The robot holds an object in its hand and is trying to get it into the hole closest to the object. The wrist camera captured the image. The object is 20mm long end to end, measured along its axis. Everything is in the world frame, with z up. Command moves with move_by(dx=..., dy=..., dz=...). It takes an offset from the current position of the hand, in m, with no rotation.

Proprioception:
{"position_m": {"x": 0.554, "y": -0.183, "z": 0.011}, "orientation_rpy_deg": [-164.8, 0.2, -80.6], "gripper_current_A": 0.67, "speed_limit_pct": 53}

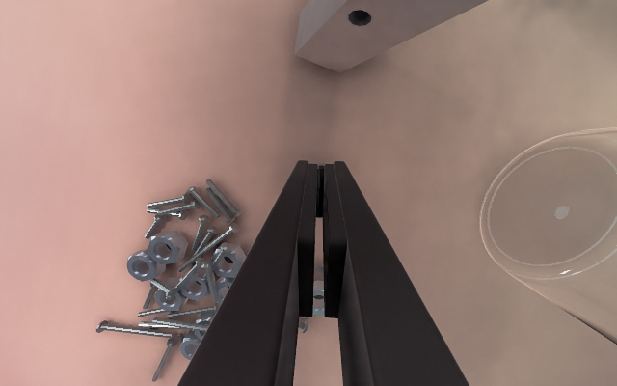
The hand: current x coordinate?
0.554 m
